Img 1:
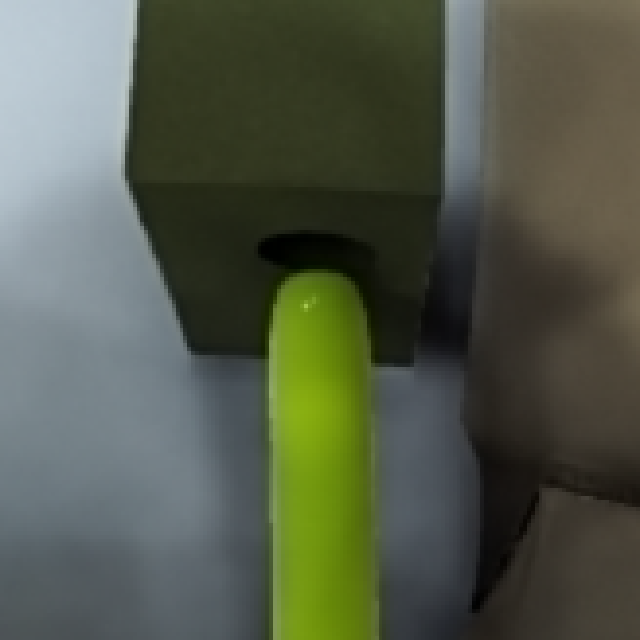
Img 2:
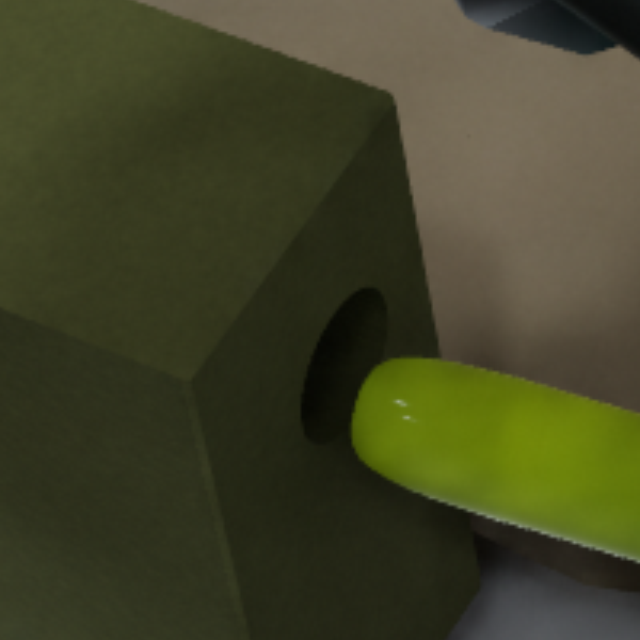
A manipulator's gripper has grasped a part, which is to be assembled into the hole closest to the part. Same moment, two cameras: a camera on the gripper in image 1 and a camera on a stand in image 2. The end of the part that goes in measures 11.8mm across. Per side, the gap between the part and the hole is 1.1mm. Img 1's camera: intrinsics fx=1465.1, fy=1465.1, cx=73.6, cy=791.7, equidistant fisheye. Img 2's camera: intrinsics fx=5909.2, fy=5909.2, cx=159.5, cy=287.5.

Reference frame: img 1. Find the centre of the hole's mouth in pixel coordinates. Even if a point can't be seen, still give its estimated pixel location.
[317, 253]

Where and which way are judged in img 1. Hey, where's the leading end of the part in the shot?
[317, 279]

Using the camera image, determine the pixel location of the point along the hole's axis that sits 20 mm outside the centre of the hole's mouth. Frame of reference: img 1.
[307, 418]

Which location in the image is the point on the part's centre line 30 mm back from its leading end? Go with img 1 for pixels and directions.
[324, 526]

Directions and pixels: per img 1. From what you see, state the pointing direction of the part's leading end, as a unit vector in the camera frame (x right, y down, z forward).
[0.00, -1.00, 0.00]

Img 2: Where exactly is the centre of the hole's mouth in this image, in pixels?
[344, 366]

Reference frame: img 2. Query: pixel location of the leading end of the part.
[368, 407]

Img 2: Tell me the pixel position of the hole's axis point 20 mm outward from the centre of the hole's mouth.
[554, 446]

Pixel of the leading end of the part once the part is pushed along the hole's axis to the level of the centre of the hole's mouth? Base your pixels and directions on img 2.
[352, 401]

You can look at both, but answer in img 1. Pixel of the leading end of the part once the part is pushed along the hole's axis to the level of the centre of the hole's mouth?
[318, 266]

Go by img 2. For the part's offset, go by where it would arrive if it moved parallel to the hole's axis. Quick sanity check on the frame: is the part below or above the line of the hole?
Below

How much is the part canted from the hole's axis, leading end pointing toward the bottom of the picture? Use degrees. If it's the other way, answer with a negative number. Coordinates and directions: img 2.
5

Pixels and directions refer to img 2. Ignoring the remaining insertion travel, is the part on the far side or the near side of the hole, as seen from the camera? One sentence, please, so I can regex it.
It is on the far side.

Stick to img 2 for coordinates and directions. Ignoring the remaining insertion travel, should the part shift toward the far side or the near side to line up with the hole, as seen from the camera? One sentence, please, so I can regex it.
It should shift toward the near side.
